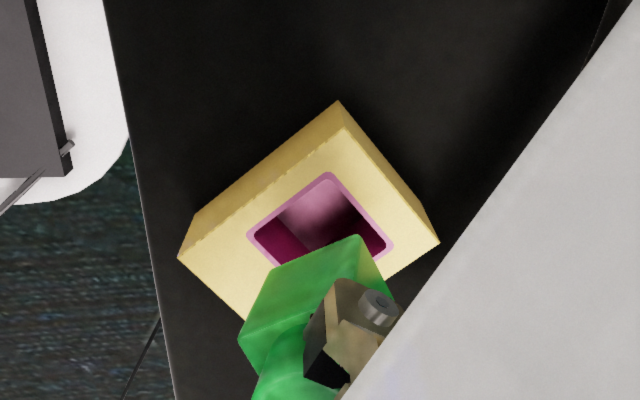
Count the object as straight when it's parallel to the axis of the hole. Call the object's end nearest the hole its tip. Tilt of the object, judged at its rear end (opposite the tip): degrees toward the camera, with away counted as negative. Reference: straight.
6°
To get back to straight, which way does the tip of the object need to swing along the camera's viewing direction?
Toward the camera
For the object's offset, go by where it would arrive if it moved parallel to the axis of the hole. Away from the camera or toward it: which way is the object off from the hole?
away
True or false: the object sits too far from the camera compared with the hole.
True
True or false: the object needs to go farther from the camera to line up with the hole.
False
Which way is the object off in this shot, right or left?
It's off to the right.
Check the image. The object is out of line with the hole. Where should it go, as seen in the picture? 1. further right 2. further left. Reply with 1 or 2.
2
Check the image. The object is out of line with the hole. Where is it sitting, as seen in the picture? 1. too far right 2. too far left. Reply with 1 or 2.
1
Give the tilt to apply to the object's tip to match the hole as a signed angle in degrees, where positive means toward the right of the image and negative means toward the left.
-9°
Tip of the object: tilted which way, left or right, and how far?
9° to the right
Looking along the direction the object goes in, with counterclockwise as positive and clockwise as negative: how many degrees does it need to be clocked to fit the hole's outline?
11°
